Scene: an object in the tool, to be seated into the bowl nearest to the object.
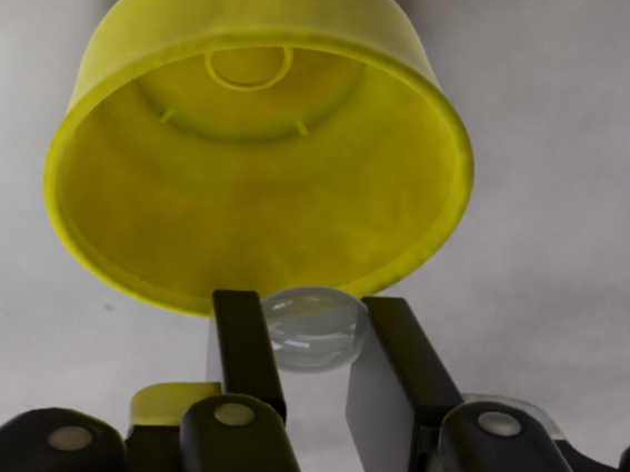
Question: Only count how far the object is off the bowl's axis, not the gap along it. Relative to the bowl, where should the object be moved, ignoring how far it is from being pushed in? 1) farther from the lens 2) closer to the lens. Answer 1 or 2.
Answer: 2

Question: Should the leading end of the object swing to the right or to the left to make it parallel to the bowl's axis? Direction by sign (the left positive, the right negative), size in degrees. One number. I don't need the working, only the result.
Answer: +1

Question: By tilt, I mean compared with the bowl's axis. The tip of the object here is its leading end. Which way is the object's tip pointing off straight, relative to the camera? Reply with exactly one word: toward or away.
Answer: toward

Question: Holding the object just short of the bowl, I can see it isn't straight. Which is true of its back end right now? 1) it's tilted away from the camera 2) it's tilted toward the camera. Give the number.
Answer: 1
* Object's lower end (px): (307, 312)
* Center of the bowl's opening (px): (256, 201)
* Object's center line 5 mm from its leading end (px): (309, 341)
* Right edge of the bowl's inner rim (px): (461, 186)
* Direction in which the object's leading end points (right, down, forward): [0.02, -0.81, 0.59]
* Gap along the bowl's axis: 4 mm
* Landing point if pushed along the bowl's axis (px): (305, 291)
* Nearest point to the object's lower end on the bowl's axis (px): (257, 224)
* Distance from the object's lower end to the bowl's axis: 23 mm
